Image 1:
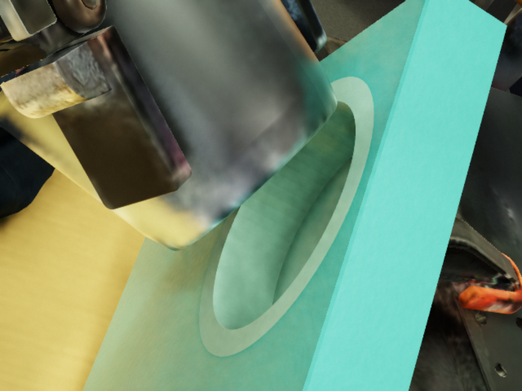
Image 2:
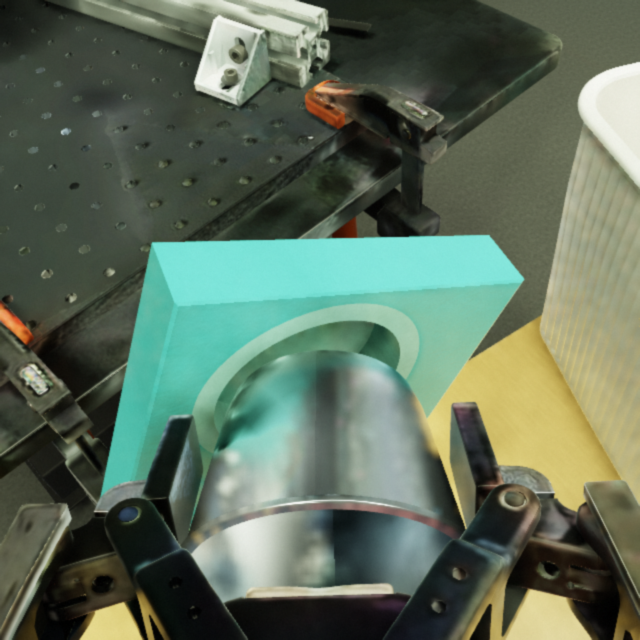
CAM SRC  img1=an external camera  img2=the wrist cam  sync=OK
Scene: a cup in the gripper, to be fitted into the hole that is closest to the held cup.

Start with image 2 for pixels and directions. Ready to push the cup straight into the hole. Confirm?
No. Tilt the cup's rear end 20 deg right and 11 deg to the far side, pivoting on its leading end. Move the cup 1.8 mm left and 7.1 mm to the far side. Then slide it straight in.

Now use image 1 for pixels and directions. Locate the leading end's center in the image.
[257, 178]

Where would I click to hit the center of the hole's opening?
[279, 212]

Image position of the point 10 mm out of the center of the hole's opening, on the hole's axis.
[248, 195]

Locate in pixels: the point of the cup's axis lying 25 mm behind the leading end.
[191, 106]

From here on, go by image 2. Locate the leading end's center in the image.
[324, 405]

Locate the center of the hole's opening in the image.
[310, 389]

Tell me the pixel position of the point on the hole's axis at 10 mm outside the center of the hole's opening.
[321, 413]

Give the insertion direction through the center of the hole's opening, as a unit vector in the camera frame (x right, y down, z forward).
[-0.39, -0.72, 0.57]

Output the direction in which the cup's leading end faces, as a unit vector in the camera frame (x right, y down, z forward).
[-0.01, -0.73, 0.69]

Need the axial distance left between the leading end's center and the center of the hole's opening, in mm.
11.6

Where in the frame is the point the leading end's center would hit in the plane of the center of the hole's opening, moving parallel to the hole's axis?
[310, 377]

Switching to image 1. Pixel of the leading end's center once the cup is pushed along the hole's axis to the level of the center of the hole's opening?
[295, 198]
